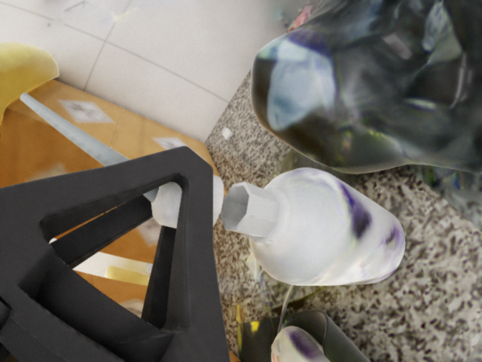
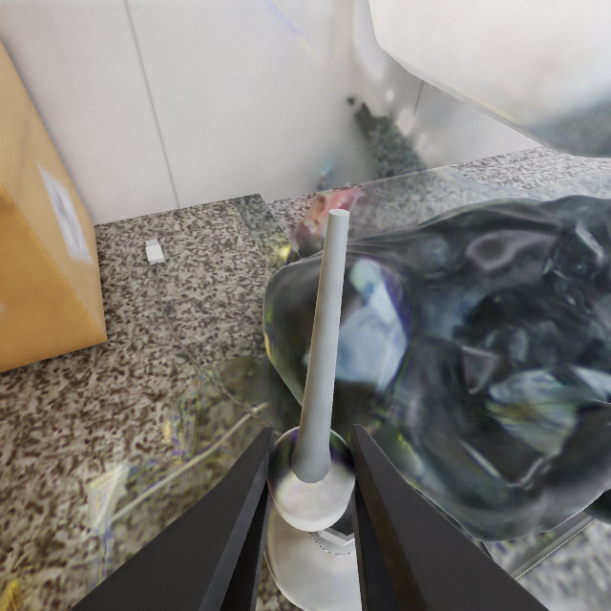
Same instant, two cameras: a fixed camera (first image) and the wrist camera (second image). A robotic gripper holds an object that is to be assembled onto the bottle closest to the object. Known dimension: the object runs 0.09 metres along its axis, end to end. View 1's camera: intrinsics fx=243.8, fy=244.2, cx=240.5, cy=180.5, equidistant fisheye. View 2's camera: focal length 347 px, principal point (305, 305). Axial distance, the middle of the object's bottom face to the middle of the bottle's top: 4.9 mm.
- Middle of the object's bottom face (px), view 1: (208, 204)
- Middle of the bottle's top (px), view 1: (234, 206)
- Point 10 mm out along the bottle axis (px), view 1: (212, 198)
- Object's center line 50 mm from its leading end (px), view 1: (88, 168)
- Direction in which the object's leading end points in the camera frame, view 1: [0.82, 0.29, 0.49]
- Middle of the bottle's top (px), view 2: (345, 504)
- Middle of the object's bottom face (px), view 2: (311, 485)
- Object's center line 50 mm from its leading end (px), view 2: (310, 422)
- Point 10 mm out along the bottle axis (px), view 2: (349, 497)
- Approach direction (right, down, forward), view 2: [-0.05, 0.64, 0.76]
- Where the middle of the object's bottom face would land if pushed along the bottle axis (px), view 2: (310, 488)
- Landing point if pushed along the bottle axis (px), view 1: (218, 207)
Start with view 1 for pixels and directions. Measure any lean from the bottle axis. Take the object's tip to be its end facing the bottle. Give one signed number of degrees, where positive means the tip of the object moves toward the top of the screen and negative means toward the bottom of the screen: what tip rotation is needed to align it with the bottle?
-2
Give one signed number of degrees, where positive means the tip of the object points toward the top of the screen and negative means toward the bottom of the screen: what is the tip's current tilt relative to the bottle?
2
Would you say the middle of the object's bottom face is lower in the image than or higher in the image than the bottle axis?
Lower
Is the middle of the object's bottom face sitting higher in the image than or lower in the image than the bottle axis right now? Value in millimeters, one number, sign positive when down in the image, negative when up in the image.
2.7
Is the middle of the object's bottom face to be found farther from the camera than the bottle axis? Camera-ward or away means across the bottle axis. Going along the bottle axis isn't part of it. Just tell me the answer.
Yes
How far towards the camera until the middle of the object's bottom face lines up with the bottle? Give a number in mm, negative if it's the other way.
11.8
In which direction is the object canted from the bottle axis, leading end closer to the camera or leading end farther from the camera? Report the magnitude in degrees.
Closer, 4°
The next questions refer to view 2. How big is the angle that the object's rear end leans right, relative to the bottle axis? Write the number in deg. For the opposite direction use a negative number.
-4
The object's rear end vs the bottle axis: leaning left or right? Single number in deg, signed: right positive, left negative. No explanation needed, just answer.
-4
